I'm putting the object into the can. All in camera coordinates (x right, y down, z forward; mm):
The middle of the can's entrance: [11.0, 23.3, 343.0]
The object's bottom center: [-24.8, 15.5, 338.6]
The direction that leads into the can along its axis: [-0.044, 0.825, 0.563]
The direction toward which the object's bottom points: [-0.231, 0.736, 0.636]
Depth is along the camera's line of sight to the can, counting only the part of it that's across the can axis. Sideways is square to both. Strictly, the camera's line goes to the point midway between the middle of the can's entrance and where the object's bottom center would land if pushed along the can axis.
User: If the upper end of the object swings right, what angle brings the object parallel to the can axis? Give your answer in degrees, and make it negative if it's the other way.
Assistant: -11
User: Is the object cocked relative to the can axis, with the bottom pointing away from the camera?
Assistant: Yes
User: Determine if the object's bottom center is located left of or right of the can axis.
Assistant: Left
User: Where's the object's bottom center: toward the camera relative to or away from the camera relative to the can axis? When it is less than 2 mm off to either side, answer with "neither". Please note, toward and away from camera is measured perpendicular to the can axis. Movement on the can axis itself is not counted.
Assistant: neither
